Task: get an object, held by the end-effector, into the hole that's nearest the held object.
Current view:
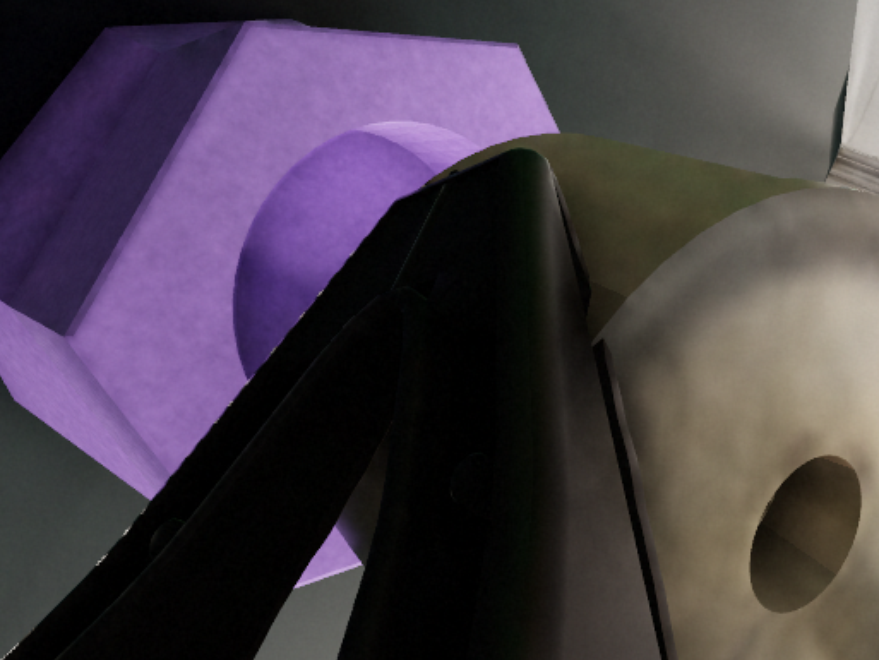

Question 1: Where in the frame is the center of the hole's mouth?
[407, 291]
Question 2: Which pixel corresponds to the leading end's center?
[544, 368]
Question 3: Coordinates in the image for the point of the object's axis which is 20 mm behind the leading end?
[666, 444]
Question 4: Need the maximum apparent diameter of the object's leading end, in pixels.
493
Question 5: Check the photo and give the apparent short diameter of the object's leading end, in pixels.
378
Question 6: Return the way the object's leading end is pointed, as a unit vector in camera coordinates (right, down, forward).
[-0.59, -0.17, 0.79]
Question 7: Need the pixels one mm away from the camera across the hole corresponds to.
5.9
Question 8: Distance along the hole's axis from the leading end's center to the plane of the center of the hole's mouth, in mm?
44.6 mm
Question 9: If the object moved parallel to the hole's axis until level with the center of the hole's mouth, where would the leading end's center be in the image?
[351, 321]
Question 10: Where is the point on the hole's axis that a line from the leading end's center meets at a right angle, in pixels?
[607, 325]
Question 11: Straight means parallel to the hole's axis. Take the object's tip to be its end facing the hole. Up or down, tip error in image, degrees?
Up 11°
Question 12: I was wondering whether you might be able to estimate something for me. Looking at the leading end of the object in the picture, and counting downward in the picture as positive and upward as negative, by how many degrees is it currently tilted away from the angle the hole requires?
-11°
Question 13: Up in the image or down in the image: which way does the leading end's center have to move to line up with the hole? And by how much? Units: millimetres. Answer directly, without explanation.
5.8 mm up
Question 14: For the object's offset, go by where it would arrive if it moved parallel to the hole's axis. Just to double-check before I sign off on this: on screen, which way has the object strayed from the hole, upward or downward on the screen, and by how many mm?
Downward, 5.8 mm
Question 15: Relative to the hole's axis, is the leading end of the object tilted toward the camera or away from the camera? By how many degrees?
2° away
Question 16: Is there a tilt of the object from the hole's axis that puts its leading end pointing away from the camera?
yes
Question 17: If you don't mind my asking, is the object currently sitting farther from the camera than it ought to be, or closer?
closer
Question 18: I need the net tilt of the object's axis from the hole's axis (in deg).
11
